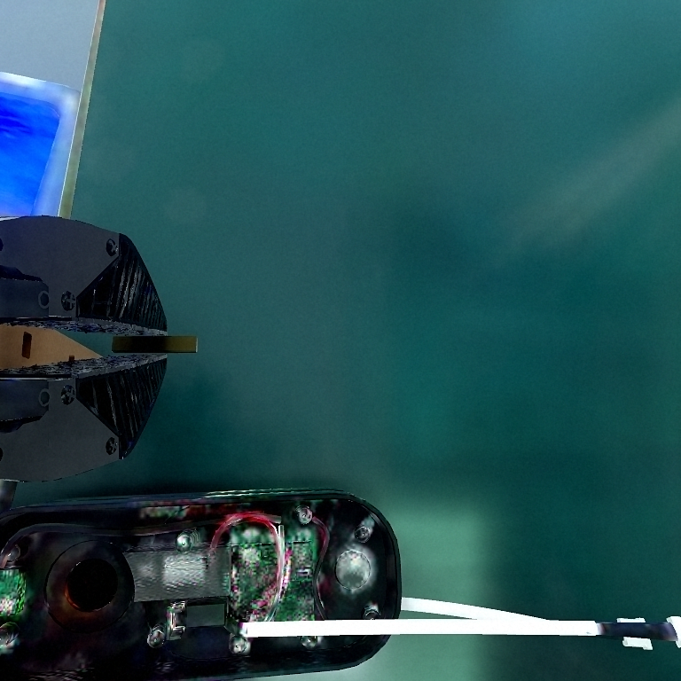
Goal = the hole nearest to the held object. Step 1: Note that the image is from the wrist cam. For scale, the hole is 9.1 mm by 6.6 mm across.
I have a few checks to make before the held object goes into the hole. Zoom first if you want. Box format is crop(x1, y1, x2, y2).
crop(0, 250, 210, 460)
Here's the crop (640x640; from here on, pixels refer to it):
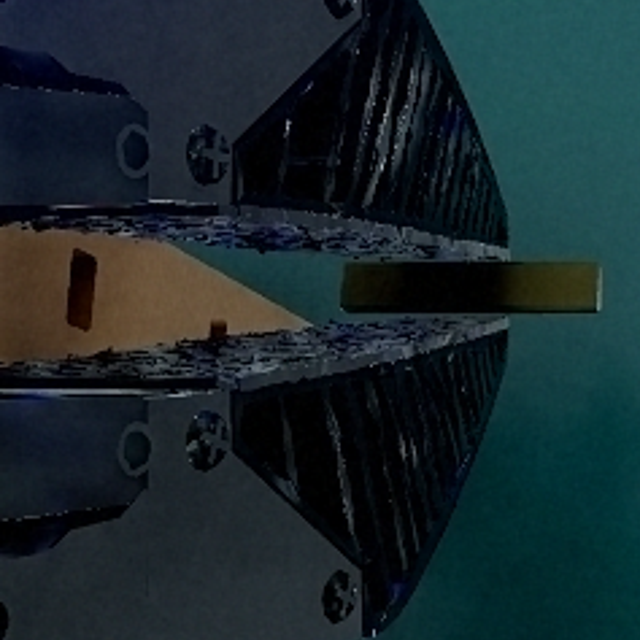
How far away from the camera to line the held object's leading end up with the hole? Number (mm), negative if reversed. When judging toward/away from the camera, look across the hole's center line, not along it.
-3.3
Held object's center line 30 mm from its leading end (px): [599, 287]
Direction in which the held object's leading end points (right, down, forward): [-0.99, 0.00, -0.14]
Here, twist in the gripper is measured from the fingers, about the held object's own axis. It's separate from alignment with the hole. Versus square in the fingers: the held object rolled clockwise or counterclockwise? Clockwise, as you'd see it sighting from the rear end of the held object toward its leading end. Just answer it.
Clockwise
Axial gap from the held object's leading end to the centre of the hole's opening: 28.3 mm
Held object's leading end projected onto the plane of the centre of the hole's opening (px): [94, 286]
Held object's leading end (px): [344, 287]
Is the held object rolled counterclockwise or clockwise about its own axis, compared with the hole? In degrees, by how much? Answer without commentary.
0°
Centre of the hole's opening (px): [81, 289]
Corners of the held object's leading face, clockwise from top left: [342, 260], [350, 266], [347, 314], [339, 309]
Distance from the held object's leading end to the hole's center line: 3.3 mm
